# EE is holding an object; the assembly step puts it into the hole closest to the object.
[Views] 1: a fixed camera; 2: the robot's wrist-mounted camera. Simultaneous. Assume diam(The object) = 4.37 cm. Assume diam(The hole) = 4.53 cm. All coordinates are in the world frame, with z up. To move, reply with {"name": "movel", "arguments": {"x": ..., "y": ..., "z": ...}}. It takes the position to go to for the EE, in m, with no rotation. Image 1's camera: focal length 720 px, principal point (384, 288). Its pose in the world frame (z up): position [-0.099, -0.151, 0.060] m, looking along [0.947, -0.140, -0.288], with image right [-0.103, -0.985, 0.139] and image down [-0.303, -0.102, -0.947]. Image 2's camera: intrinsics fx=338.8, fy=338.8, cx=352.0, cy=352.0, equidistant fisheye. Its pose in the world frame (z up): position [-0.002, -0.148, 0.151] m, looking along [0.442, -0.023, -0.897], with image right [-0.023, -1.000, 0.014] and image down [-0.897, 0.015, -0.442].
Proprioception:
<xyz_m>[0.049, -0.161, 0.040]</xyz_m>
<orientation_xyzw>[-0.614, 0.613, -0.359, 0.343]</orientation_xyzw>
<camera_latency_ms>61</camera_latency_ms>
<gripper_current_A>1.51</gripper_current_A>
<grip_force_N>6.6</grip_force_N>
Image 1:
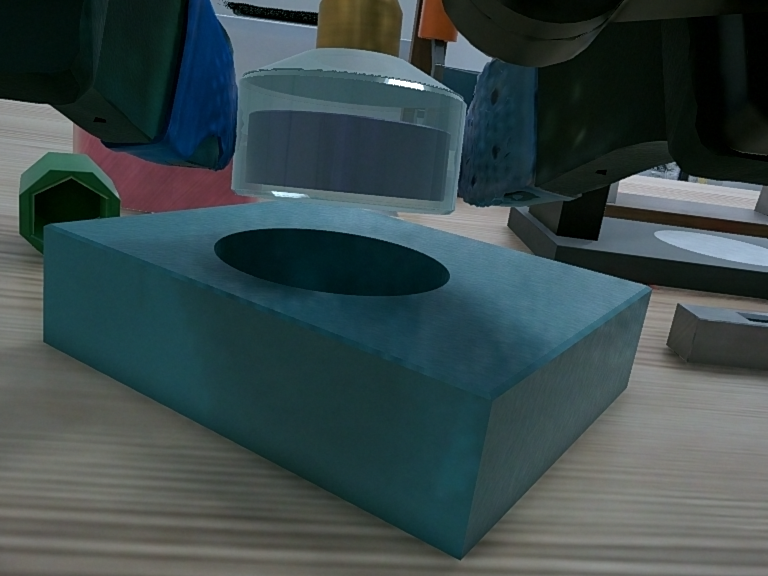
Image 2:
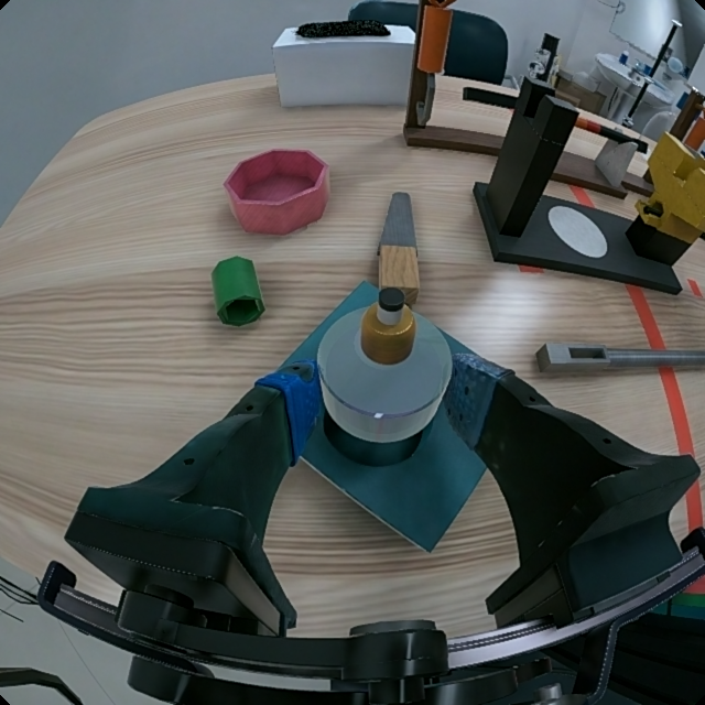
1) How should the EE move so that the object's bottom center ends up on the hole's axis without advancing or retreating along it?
{"name": "movel", "arguments": {"x": 0.044, "y": -0.160, "z": 0.040}}
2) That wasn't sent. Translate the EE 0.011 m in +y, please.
{"name": "movel", "arguments": {"x": 0.049, "y": -0.150, "z": 0.040}}
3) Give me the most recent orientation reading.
[-0.614, 0.613, -0.359, 0.343]
